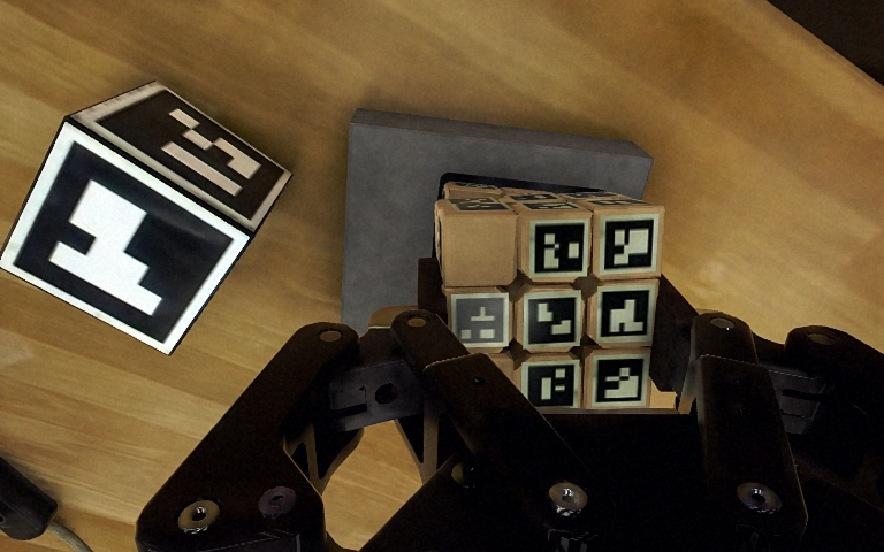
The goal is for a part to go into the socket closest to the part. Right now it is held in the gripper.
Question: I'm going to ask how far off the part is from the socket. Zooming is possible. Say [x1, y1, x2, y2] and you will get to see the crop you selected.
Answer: [240, 70, 660, 490]
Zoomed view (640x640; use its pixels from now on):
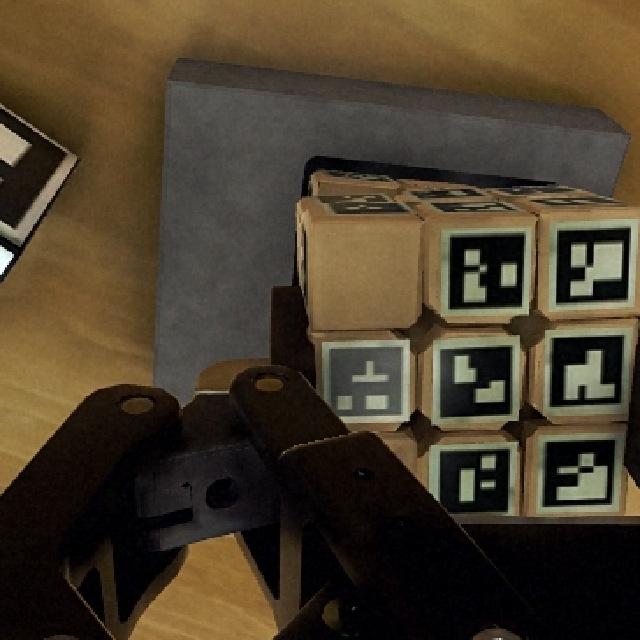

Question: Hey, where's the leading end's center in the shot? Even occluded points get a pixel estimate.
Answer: (419, 302)

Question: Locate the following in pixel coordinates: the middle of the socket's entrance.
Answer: (414, 286)

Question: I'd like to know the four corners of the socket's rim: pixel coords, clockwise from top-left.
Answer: (306, 154), (568, 183), (506, 398), (277, 378)

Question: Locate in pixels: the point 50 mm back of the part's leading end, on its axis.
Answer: (462, 369)

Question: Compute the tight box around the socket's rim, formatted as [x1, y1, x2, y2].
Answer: [277, 154, 568, 398]

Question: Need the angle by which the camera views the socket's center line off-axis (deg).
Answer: 28.3°

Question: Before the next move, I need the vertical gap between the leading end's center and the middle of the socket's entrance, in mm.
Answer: 9.9 mm

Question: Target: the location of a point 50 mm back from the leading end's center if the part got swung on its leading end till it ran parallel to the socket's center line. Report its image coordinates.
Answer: (460, 431)

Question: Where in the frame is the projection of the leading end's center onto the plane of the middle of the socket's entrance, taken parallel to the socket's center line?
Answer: (413, 283)

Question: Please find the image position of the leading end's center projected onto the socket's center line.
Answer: (420, 305)

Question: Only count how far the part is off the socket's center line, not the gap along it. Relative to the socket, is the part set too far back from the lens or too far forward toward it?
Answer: Too far forward toward the lens, 1.0 mm.

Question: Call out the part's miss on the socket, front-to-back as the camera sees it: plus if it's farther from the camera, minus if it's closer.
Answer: -1.0 mm

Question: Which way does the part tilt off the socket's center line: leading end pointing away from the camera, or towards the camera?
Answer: away

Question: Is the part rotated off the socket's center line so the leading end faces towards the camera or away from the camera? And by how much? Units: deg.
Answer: away, 13.7°

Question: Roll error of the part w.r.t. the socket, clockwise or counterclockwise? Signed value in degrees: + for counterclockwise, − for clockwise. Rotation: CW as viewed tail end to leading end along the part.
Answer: +0.9

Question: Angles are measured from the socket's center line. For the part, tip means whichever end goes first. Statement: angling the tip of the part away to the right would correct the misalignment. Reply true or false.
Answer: true

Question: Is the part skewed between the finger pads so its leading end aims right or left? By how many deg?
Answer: left, 0.1°
